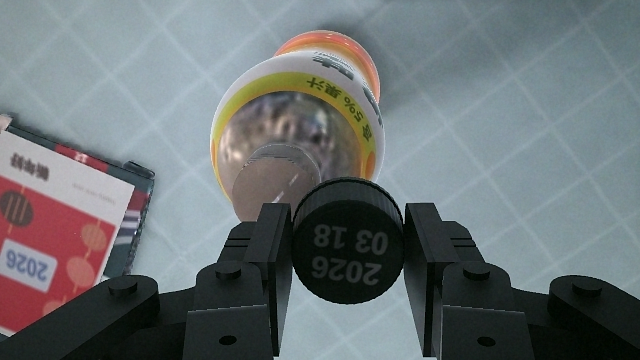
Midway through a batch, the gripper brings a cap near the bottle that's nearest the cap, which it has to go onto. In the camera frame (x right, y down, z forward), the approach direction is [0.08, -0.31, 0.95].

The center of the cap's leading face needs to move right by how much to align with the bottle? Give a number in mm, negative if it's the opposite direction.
-22

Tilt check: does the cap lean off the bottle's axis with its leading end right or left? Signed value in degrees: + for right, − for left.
-3
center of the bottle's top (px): [273, 199]
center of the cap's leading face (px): [347, 229]
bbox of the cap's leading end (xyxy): [291, 175, 403, 279]
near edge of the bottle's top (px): [282, 159]
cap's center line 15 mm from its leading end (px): [348, 252]
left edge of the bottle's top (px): [231, 188]
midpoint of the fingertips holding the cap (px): [348, 247]
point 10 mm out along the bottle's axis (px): [268, 211]
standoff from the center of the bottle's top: 12 mm
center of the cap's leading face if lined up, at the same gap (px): [266, 214]
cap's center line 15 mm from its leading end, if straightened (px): [345, 252]
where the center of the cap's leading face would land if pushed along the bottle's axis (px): [348, 212]
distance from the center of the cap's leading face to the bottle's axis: 22 mm
